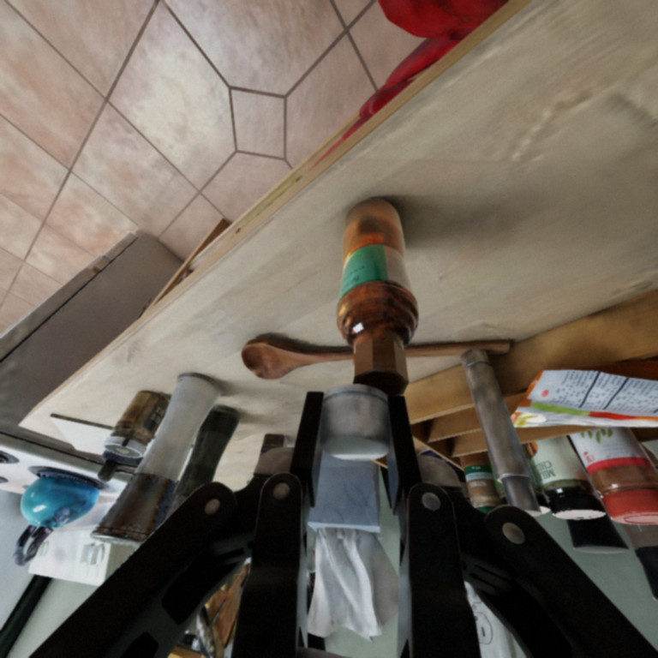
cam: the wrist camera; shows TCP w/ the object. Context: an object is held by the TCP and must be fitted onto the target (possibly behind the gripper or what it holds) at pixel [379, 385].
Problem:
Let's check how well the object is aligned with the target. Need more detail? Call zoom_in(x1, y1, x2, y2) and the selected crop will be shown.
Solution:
zoom_in(280, 330, 440, 490)
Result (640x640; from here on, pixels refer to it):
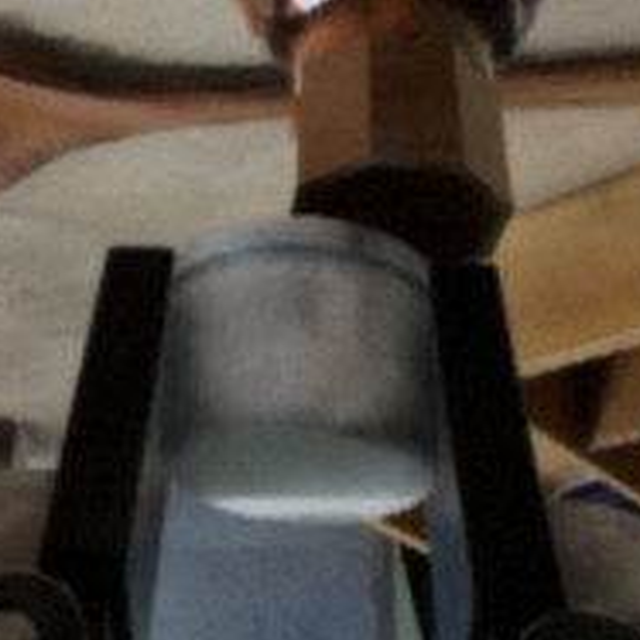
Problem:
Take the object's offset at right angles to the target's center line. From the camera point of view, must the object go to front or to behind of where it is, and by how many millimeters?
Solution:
To front, 5 mm
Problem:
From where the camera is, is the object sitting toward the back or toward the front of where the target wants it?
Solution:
back
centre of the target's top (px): (396, 222)
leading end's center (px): (300, 288)
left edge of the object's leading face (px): (165, 284)
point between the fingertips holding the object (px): (298, 316)
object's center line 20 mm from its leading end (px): (296, 476)
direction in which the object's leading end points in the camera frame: [0.08, -0.73, 0.68]
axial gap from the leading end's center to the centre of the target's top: 5 mm
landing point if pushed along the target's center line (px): (301, 247)
